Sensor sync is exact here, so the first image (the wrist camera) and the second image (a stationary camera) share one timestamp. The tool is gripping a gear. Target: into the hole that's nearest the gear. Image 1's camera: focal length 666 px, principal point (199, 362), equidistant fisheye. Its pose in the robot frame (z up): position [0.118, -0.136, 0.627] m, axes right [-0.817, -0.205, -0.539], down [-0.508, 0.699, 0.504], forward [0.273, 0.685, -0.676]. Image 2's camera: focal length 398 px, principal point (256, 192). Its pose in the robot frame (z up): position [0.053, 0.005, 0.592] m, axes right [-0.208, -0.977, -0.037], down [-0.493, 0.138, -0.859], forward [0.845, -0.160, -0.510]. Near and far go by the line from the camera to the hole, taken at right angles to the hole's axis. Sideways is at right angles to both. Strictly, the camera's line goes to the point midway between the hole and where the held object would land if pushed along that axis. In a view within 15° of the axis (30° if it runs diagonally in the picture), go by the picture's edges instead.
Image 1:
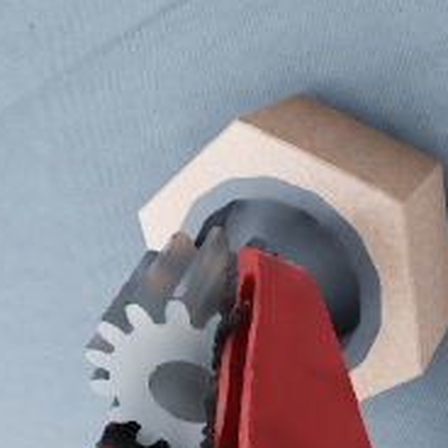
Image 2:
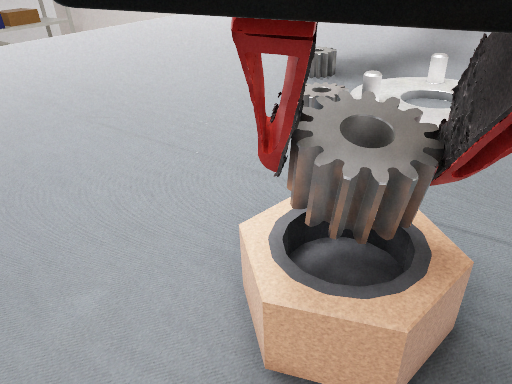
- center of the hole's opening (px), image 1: (271, 287)
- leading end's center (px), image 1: (224, 313)
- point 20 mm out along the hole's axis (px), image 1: (228, 327)
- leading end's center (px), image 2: (350, 192)
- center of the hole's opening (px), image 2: (346, 240)
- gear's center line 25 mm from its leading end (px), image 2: (366, 132)
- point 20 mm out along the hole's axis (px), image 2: (351, 191)
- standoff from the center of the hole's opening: 18 mm
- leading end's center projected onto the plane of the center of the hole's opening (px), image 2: (346, 235)
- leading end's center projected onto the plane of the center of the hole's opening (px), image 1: (263, 279)
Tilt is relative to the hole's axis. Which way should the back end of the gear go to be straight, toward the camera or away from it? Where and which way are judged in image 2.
Away from the camera, by 15°.
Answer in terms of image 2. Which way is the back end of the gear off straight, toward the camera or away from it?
Toward the camera, by 15°.
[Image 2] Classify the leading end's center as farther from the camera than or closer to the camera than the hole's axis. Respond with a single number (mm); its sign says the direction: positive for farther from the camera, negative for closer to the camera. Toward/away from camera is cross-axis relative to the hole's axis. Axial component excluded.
3
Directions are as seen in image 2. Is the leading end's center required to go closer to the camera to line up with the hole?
yes
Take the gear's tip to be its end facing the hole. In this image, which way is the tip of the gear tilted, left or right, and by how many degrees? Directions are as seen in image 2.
Left, 6 degrees
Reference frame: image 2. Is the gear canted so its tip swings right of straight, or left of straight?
Left
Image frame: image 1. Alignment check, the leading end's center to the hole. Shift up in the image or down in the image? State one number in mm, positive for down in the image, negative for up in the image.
3
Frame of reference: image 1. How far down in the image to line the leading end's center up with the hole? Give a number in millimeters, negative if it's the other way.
3
